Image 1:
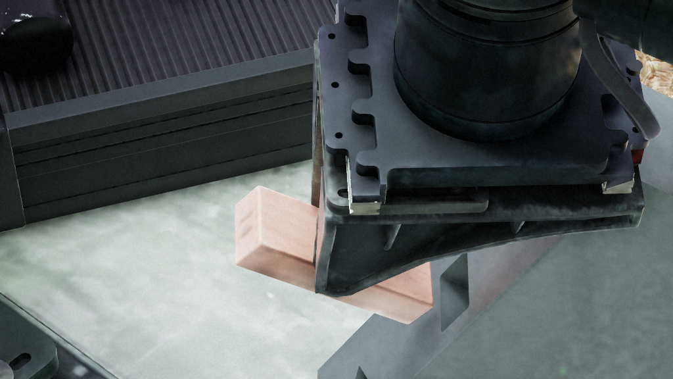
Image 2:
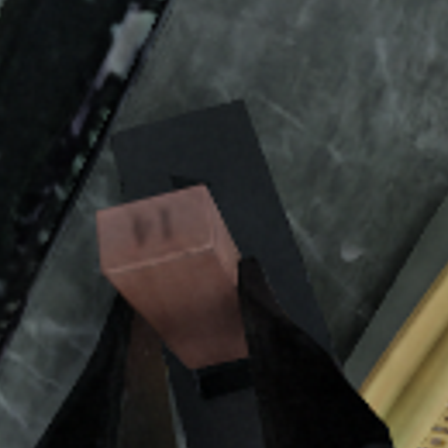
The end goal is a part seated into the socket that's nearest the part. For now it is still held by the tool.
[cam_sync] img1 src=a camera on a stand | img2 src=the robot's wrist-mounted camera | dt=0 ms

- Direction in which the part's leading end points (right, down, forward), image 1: [0.81, 0.31, 0.50]
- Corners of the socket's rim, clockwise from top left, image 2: (187,348), (275,323), (292,375), (201,401)
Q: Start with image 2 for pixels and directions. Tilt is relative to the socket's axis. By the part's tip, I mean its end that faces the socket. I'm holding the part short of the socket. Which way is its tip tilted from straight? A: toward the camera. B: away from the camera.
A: B
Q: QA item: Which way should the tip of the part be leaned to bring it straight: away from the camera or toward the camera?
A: The tip should be leaned 4° toward the camera.
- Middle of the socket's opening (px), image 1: (454,290)
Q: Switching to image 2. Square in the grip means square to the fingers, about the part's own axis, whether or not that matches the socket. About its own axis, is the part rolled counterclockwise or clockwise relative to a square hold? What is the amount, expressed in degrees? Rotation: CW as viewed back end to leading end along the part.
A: Clockwise, 2°
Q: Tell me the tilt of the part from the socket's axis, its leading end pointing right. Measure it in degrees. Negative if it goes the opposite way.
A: +8
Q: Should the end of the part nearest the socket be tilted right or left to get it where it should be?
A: left
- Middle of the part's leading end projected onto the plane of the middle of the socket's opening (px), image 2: (230,353)
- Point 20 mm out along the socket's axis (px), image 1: (408,271)
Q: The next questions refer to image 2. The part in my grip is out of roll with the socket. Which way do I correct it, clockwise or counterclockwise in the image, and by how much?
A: Counterclockwise, by 6°.
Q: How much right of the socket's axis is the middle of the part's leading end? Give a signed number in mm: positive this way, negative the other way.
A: -2.1
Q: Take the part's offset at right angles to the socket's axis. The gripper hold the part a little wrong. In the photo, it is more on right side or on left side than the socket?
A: Left side
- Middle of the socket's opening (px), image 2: (239,361)
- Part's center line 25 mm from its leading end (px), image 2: (207,307)
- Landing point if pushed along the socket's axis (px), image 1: (449,299)
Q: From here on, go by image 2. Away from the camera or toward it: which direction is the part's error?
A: Away from the camera.
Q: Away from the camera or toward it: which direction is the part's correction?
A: Toward the camera.
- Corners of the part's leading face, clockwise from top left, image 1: (404,266), (430,247), (434,307), (408,326)
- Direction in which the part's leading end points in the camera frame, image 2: [0.22, 0.54, 0.81]
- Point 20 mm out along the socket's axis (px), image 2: (233,335)
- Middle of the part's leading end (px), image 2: (226,336)
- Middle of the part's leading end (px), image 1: (419,286)
